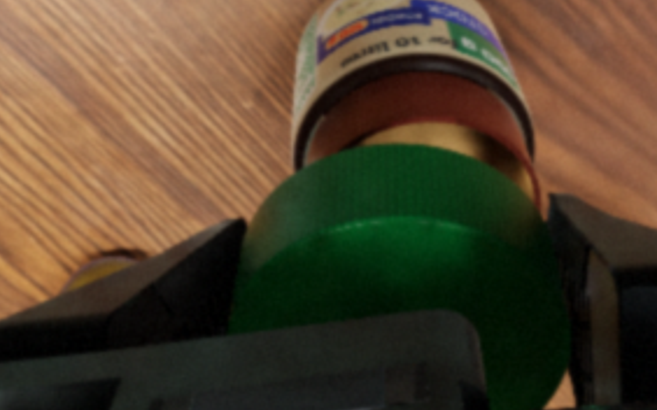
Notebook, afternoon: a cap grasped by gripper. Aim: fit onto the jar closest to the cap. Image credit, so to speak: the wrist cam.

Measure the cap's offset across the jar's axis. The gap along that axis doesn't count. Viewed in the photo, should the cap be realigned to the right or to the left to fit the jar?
Right

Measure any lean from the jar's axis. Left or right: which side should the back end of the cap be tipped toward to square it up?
Right

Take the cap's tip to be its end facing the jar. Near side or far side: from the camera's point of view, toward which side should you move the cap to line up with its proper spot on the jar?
Far side

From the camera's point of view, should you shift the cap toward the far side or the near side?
The far side

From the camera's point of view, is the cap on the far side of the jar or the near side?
The near side
